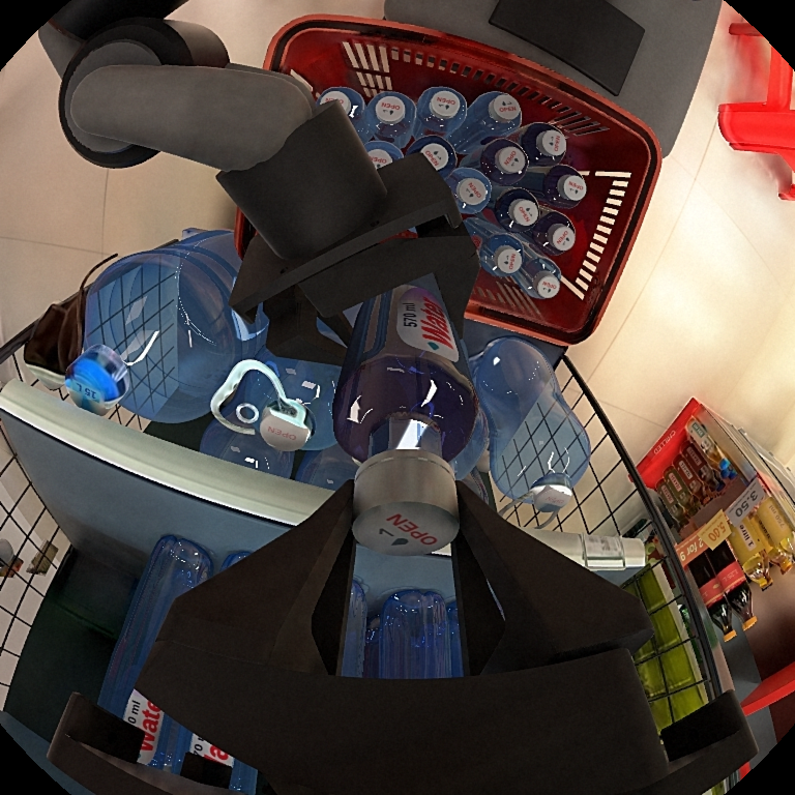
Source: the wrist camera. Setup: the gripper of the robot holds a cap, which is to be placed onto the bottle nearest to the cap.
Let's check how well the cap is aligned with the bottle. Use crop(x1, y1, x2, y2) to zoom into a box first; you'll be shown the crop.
crop(340, 400, 500, 560)
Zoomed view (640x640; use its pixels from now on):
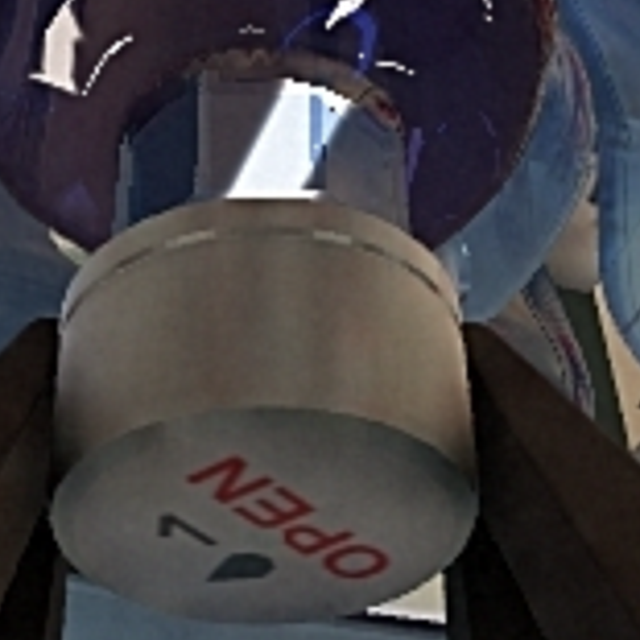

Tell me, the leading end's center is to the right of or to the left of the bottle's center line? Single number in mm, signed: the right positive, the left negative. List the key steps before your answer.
Leading end at (260, 331), bottle at (262, 298)
Gap along the axis ≈ 5.4 mm
Pushed straight on, it lands at (260, 282)
Its miss has a component of 2.1 px to the left
Scale that way ≈ 11.92 px/mm
Offset = 2.1 / 11.92 = 0.2 mm
Answer: -0.2

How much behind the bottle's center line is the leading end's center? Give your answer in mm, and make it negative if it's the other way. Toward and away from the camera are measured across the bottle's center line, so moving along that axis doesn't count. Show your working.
Leading end at (260, 331), bottle at (262, 298)
Gap along the axis ≈ 5.4 mm
Pushed straight on, it lands at (260, 282)
Its miss has a component of 16.2 px toward the viewer
Scale that way ≈ 8.03 px/mm
Offset = 16.2 / 8.03 = 2.0 mm
Answer: -2.0
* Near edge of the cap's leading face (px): (259, 190)
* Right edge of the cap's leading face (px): (458, 326)
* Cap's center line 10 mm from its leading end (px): (262, 431)
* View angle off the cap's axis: 50°
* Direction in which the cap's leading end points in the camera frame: [0.00, -0.60, 0.80]
